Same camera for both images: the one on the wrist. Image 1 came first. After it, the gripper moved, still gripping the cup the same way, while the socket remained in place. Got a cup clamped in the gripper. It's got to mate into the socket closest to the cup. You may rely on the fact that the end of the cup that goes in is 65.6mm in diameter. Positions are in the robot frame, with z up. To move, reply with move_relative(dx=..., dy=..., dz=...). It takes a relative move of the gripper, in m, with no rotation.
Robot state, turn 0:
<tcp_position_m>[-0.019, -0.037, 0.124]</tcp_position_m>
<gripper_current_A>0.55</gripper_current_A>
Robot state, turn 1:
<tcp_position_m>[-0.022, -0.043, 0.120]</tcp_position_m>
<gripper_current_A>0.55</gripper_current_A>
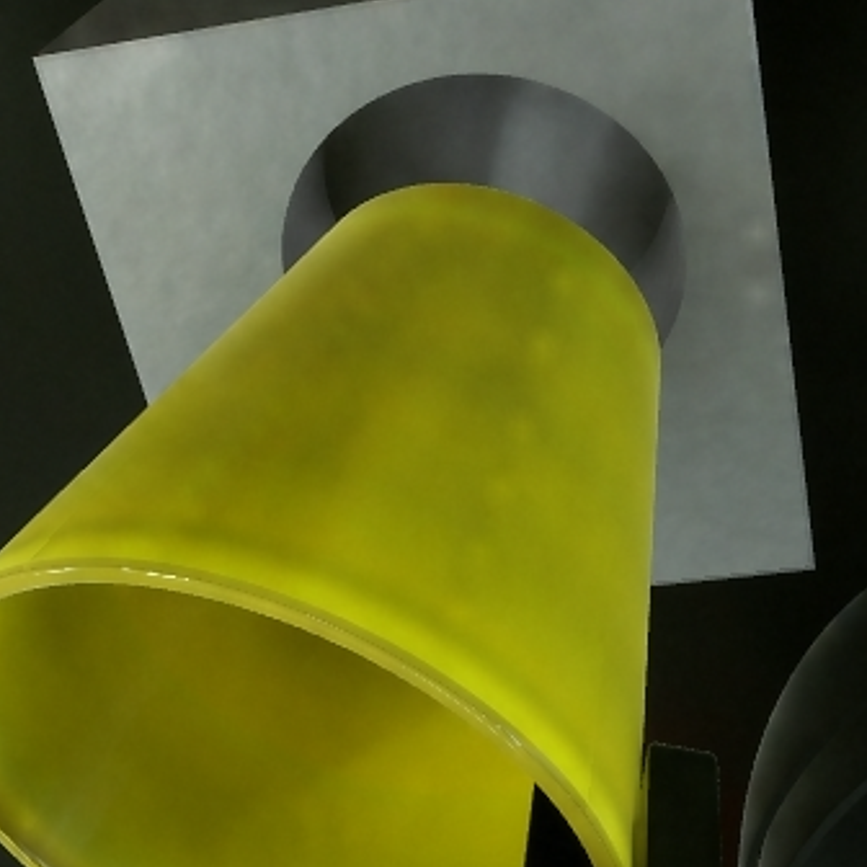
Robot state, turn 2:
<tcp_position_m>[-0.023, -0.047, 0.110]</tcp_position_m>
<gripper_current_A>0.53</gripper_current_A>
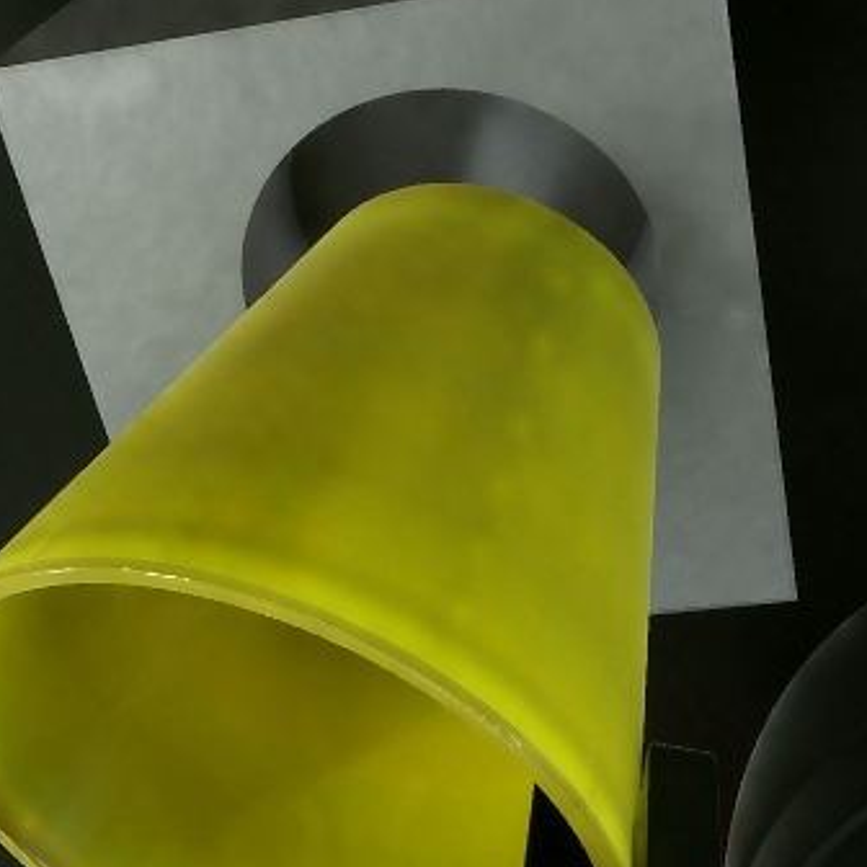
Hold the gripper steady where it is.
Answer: move_relative(dx=0.000, dy=0.000, dz=0.000)

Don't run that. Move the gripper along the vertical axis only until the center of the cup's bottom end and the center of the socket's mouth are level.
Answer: move_relative(dx=0.000, dy=0.000, dz=-0.008)

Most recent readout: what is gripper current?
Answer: 0.53 A
